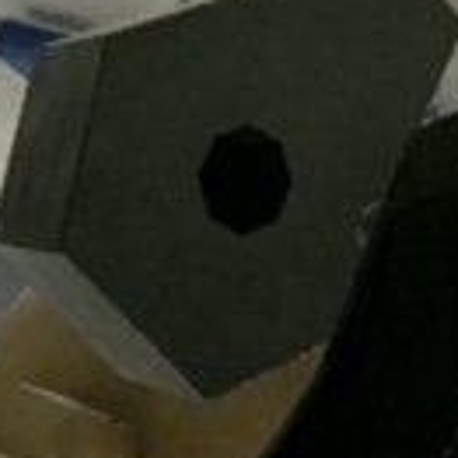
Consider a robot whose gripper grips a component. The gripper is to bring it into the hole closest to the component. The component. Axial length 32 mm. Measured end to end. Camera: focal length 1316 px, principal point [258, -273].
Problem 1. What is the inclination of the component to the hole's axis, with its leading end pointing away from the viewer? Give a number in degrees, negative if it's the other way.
0
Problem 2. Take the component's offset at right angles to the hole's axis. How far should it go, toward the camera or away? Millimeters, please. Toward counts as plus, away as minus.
+5 mm
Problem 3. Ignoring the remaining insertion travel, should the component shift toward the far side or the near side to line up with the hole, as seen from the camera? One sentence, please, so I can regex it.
It should shift toward the near side.
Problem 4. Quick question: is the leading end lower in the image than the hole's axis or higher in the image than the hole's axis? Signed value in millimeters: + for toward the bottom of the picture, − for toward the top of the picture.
+5
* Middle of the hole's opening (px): [246, 179]
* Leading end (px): [363, 233]
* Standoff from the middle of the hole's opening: 20 mm
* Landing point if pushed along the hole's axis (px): [278, 225]
